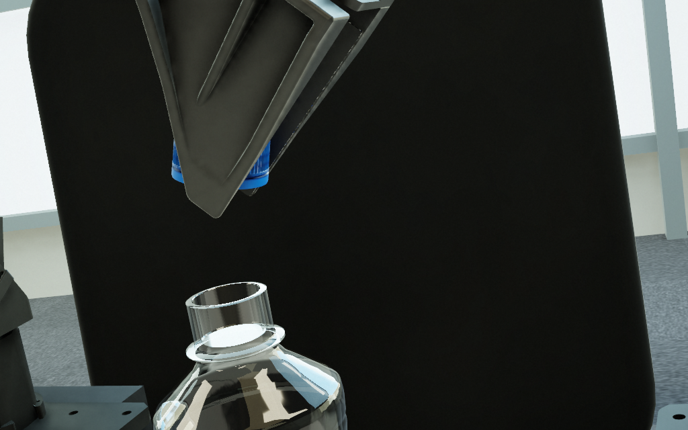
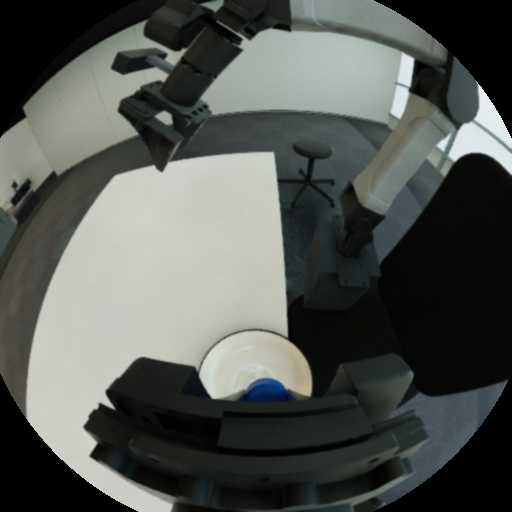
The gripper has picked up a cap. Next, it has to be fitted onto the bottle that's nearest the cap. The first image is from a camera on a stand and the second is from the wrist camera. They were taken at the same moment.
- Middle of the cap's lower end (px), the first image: (220, 178)
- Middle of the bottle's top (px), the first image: (225, 293)
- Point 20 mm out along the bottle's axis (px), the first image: (214, 234)
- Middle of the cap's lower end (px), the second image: (266, 396)
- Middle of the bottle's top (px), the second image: (248, 392)
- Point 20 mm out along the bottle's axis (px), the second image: (245, 394)
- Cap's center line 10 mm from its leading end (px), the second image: (266, 400)
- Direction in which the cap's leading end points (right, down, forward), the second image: [0.04, 0.33, 0.94]
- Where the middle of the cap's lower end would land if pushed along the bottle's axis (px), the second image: (266, 391)
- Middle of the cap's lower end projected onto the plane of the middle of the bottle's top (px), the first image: (239, 278)
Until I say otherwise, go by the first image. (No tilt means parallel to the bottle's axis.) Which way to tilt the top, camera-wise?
Away from the camera.
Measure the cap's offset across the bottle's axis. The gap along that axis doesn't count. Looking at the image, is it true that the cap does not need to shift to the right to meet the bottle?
Yes
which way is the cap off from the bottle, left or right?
right
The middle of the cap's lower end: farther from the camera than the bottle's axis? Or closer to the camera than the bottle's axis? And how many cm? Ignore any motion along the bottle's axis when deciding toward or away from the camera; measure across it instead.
Farther, 1.62 cm
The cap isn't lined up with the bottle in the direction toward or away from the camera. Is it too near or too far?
Too far
